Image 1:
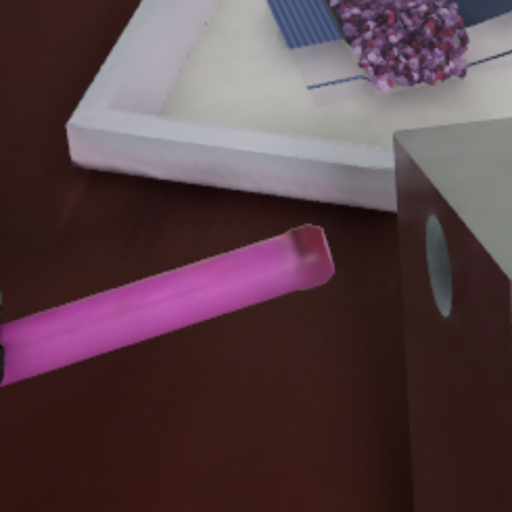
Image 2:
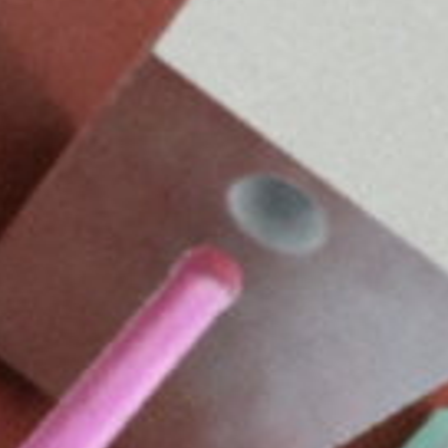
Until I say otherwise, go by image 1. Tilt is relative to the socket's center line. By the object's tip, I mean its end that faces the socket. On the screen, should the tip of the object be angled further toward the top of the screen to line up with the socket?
No

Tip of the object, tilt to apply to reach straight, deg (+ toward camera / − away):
-11°

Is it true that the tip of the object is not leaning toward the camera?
No

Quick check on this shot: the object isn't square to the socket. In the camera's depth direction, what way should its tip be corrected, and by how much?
Away from the camera, 11°

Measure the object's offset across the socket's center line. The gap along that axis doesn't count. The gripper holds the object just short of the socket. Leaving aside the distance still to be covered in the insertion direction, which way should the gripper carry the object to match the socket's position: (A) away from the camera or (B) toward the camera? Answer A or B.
B

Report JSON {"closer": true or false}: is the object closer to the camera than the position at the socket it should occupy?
{"closer": false}

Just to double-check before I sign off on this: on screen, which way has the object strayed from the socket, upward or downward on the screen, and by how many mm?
Upward, 3.9 mm

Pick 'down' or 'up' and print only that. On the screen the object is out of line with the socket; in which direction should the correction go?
down

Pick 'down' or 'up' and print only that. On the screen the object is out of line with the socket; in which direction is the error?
up
